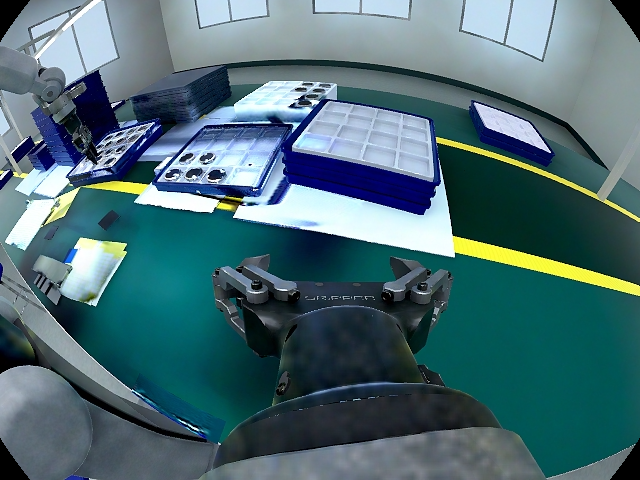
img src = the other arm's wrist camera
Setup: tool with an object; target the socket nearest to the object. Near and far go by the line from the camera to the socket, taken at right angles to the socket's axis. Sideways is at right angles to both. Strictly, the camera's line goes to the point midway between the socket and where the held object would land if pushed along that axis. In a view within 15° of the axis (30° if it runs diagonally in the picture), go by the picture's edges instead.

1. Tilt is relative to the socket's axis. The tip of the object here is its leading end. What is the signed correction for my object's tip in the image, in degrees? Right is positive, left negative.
8°
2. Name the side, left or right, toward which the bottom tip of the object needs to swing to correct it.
right
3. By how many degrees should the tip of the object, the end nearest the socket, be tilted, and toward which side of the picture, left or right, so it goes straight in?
8° to the right
